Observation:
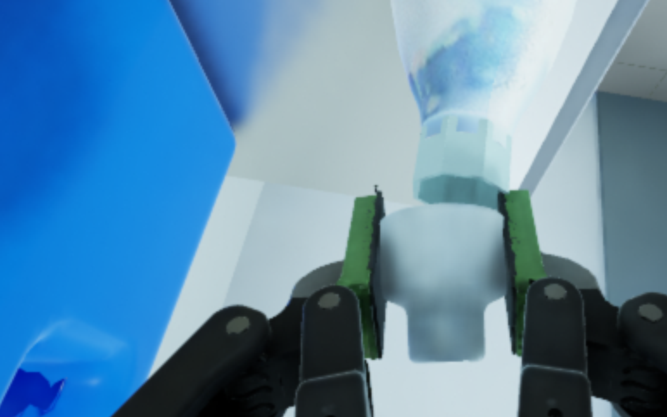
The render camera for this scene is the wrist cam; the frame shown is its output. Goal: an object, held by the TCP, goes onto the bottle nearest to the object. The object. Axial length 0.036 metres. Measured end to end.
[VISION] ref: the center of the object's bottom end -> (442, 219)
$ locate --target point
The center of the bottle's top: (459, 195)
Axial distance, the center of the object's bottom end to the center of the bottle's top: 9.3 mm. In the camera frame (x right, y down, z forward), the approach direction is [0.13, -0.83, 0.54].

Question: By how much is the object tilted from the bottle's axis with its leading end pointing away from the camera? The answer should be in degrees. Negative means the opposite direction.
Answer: -8
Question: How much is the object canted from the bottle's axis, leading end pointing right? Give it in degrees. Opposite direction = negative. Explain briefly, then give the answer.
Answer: Leading end at (442, 219)
30 mm back along its center line: (446, 336)
If it were straight, that would be at (427, 332)
The difference has a component of 18.7 px right
At about 4.02 px/mm, that's 18.7 / 4.02 = 4.7 mm
Its tail end leans asin(4.7 / 30) = 9° that way, so its leading end points left
So: -9
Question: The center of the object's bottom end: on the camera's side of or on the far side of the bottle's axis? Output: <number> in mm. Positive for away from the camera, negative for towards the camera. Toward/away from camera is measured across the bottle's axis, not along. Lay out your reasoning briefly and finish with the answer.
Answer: Leading end at (442, 219), bottle at (459, 195)
Gap along the axis ≈ 9.3 mm
Pushed straight on, it lands at (446, 189)
Its miss has a component of 4.7 px towards the camera
Scale that way ≈ 1.52 px/mm
Offset = 4.7 / 1.52 = 3.1 mm
So: -3.1
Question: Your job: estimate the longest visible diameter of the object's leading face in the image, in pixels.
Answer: 125 px
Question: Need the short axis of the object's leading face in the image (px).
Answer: 33 px
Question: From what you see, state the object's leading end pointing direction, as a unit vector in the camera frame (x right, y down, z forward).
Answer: [-0.03, -0.91, 0.42]
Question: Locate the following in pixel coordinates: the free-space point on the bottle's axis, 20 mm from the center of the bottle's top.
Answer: (451, 262)
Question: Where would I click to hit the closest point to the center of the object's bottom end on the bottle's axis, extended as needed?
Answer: (456, 225)
